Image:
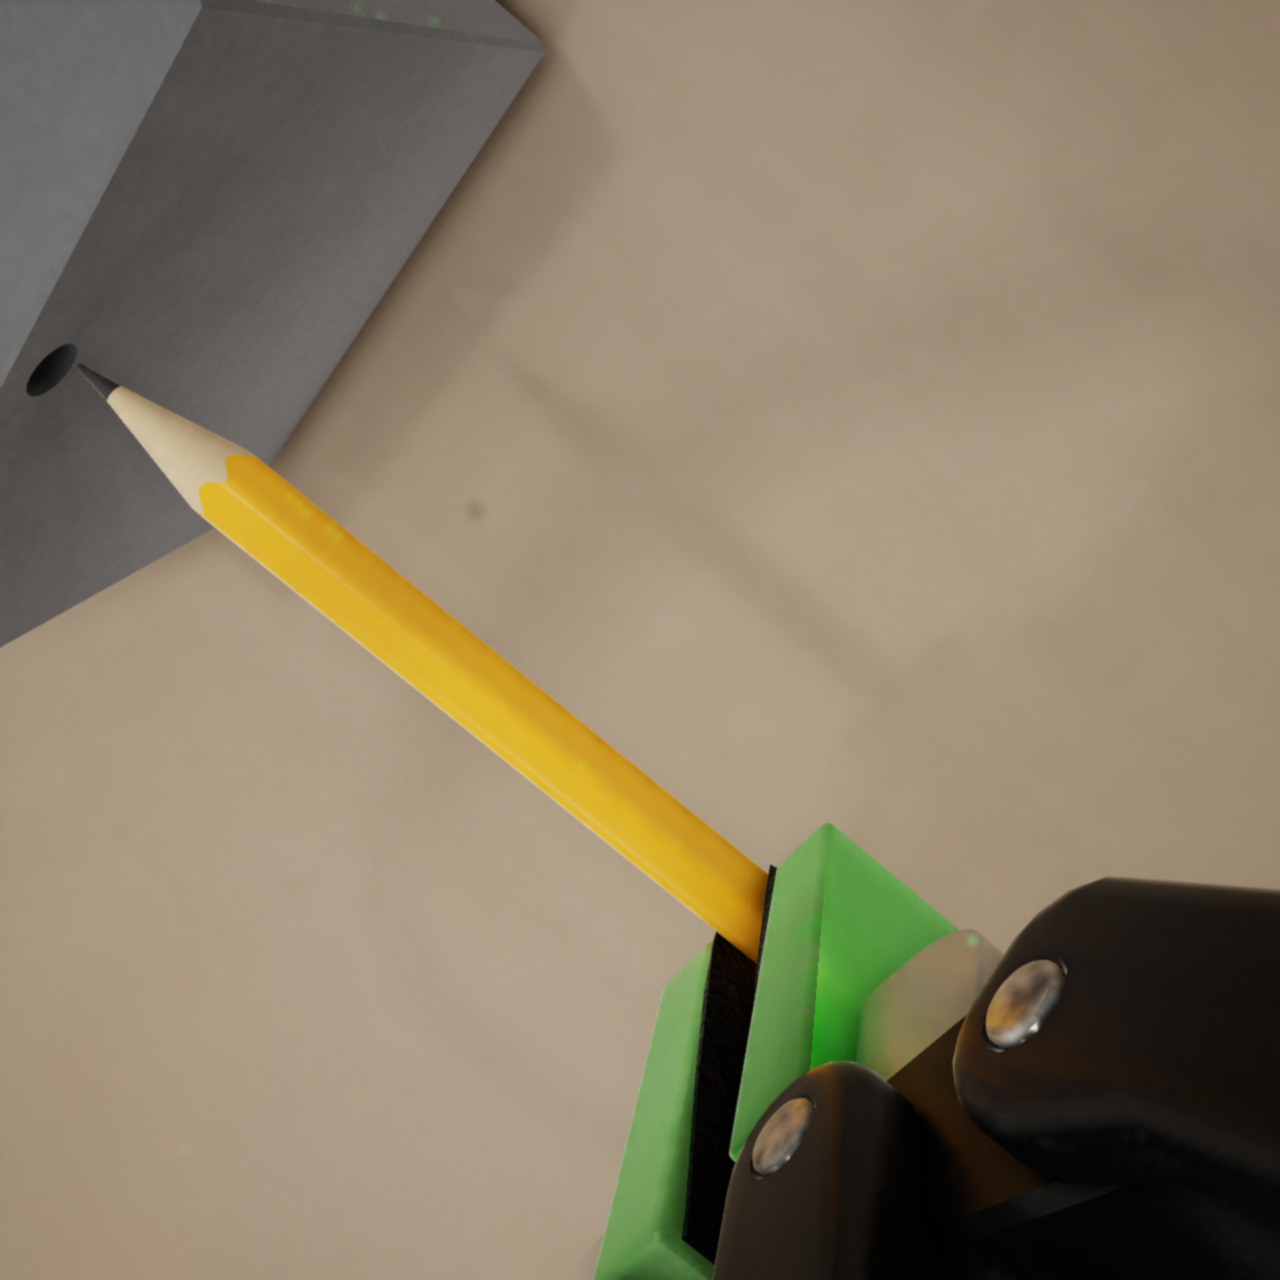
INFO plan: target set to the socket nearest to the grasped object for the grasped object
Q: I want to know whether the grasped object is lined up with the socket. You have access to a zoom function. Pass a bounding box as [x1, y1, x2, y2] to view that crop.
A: [0, 230, 390, 620]
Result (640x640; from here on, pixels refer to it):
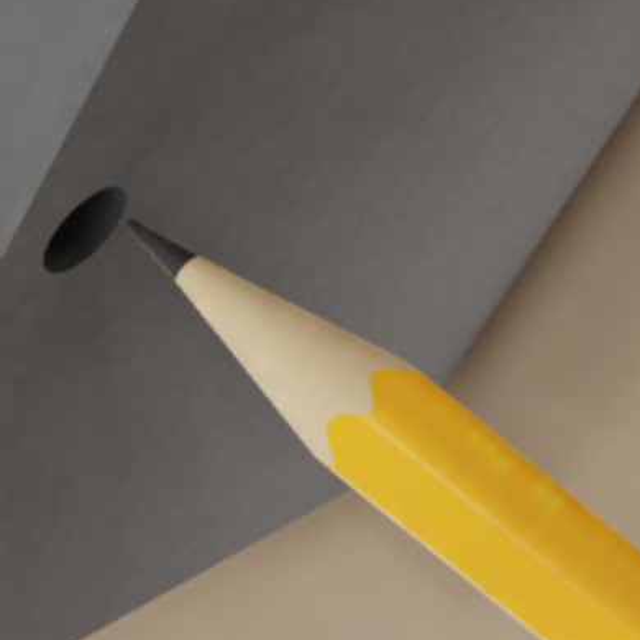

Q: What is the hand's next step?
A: Move the grasped object 1.8 mm toward the bottom of the picture and 3.9 mm further from the camera. Then slide it straight in.
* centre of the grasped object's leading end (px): (126, 219)
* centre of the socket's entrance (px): (85, 230)
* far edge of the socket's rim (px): (102, 243)
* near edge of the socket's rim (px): (67, 215)
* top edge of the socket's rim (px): (123, 188)
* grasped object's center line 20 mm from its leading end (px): (432, 467)
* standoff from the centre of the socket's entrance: 2.6 mm
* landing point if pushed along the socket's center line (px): (85, 186)
